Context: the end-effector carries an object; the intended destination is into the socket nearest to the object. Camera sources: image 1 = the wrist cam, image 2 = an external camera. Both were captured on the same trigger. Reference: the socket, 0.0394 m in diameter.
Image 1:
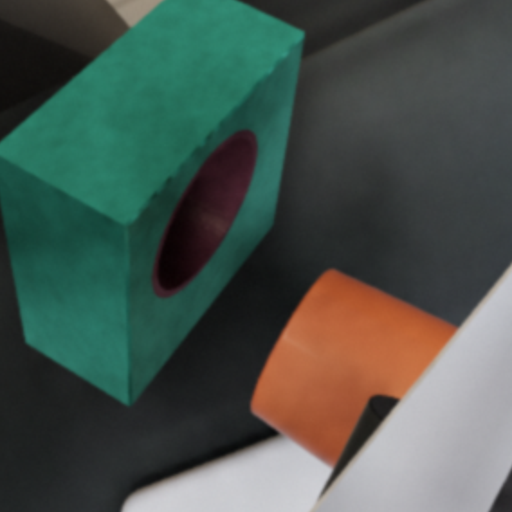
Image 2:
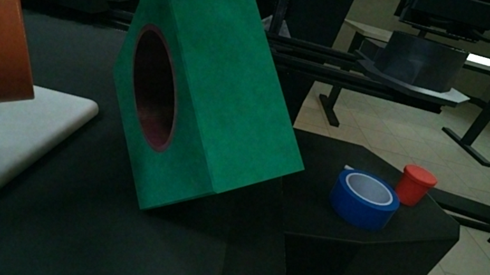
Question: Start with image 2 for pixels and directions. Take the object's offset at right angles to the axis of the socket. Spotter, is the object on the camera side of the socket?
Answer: No
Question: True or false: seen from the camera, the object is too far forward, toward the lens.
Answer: False
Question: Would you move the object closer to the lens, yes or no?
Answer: Yes
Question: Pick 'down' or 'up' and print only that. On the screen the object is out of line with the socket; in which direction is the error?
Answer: up
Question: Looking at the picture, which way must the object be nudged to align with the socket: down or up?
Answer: Down
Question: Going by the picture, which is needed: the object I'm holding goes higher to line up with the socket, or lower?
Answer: lower
